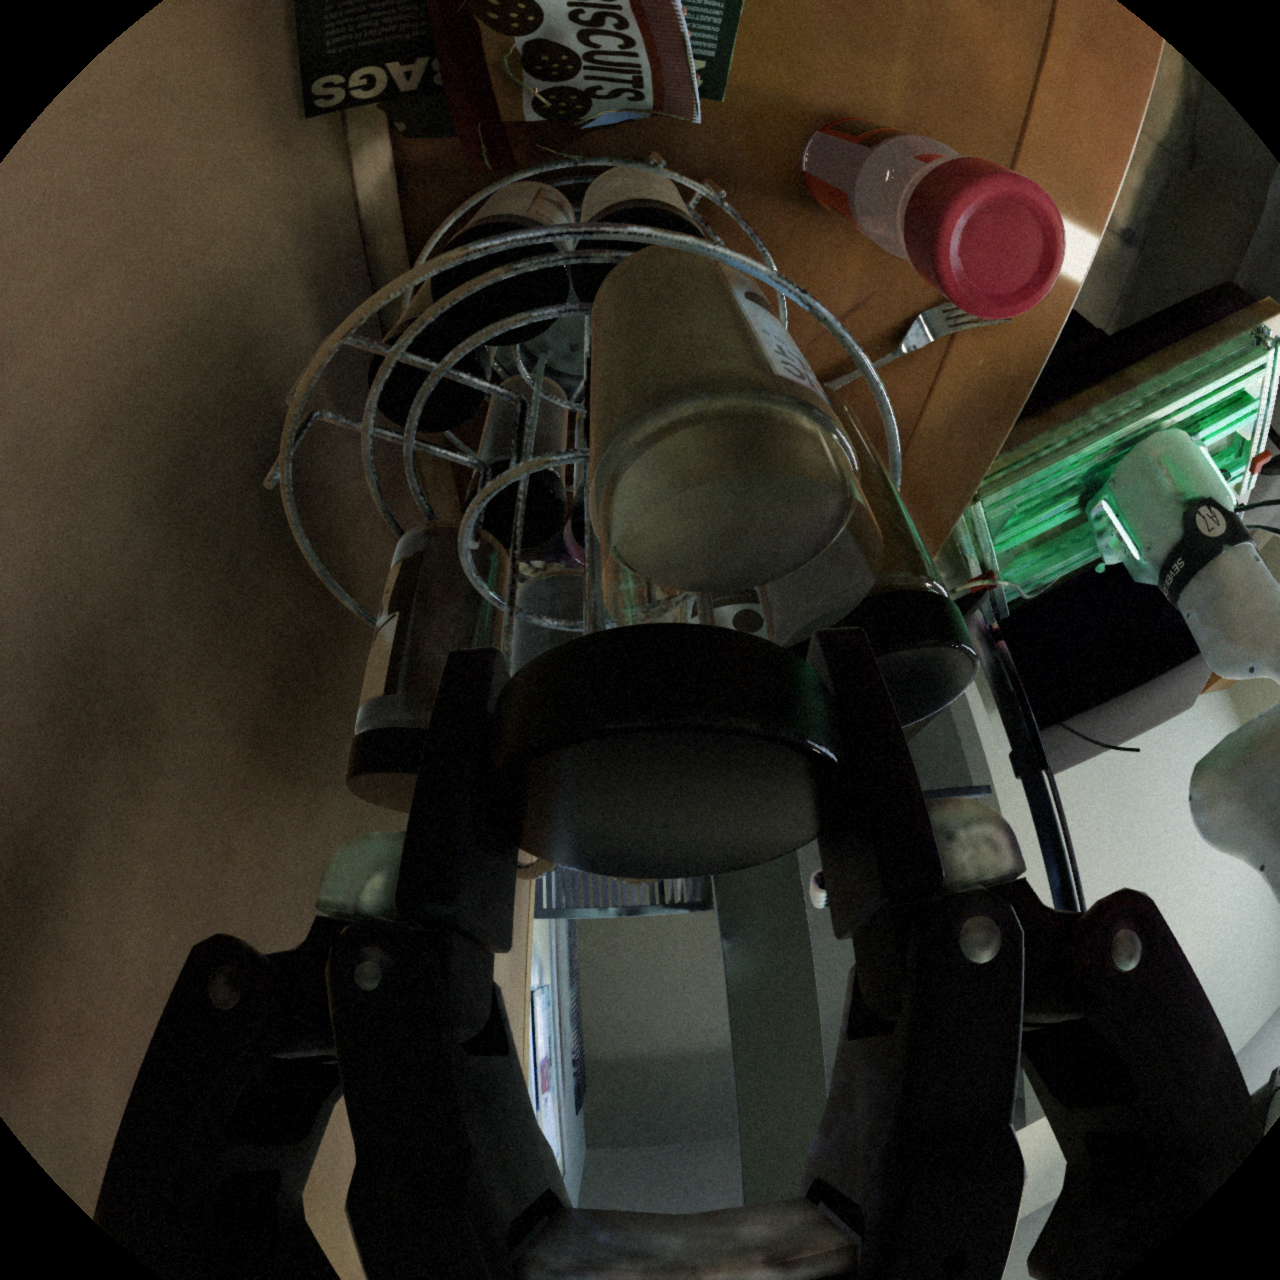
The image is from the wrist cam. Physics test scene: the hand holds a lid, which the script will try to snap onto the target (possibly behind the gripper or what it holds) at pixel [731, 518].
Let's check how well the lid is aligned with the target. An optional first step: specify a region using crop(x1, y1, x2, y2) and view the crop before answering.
crop(380, 310, 1050, 980)
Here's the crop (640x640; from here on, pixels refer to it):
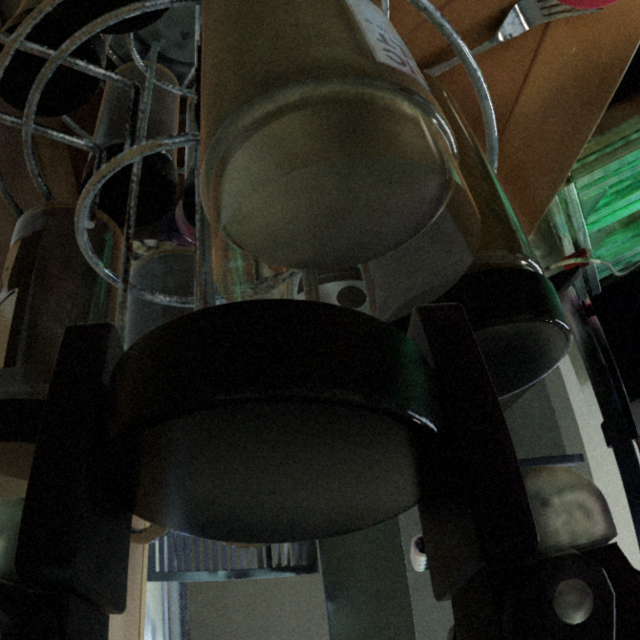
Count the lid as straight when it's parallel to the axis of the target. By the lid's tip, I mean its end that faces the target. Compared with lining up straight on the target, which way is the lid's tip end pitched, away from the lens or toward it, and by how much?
Away from the lens, 10.1°
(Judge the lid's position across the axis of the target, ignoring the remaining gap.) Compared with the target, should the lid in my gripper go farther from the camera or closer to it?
It should go closer to the camera.
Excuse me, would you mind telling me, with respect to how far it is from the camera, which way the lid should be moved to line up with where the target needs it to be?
Nearer the camera
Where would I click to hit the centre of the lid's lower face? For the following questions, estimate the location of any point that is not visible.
[271, 410]
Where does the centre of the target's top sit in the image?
[335, 199]
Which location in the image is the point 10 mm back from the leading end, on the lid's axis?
[273, 475]
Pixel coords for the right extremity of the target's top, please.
[446, 184]
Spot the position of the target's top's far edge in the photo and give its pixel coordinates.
[340, 269]
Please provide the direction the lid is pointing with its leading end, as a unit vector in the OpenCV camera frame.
[0.00, -0.74, 0.67]
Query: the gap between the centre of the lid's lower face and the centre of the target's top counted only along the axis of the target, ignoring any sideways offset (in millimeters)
31.3 mm
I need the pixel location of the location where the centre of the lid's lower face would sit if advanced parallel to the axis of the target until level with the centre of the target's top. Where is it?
[255, 238]
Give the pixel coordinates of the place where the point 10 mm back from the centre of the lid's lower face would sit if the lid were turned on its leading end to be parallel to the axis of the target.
[277, 479]
